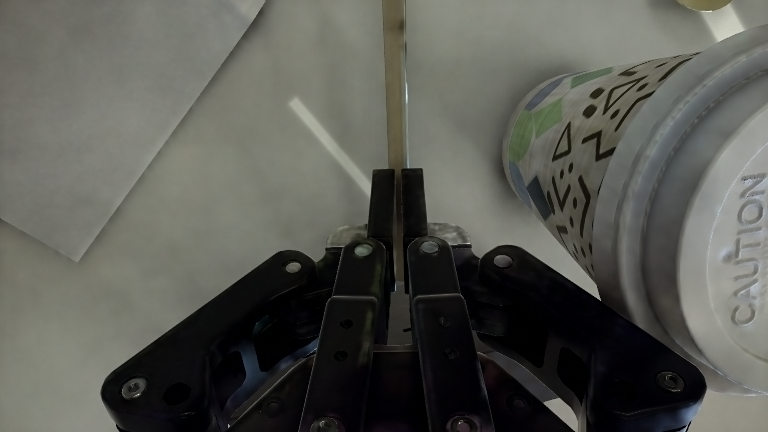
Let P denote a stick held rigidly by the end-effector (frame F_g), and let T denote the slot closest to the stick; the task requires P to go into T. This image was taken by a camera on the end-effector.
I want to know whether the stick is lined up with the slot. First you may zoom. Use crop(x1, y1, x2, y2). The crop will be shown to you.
crop(320, 200, 480, 360)
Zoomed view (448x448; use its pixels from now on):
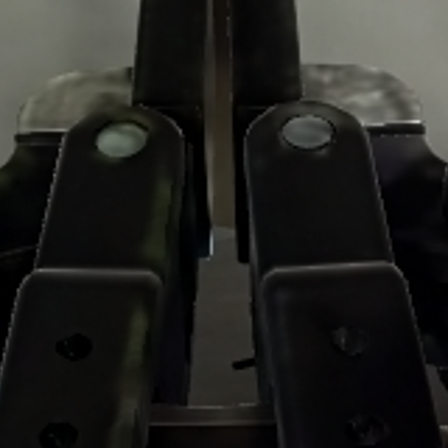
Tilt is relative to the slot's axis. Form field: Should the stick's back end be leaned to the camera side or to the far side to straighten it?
The back end should be leaned 6° to the far side.
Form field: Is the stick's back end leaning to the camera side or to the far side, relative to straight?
The back end leans 6° to the camera side.
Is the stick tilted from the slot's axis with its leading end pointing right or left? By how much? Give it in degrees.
8° left
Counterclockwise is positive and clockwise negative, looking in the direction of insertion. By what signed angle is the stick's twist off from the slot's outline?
-32°
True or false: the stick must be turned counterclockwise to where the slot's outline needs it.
True
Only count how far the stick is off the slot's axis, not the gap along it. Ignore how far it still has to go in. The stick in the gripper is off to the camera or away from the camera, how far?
Away from the camera, 2.0 mm.
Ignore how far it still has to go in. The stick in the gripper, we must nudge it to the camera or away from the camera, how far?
To the camera, 2.0 mm.
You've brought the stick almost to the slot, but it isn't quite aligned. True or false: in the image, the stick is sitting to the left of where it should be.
True
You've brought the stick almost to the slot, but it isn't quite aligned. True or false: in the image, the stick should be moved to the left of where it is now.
False
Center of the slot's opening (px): (261, 359)
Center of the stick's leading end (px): (229, 226)
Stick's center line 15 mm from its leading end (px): (226, 118)
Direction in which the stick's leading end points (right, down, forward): [0.04, 0.92, 0.39]
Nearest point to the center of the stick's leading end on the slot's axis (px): (236, 231)
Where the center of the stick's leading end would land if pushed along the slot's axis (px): (254, 353)
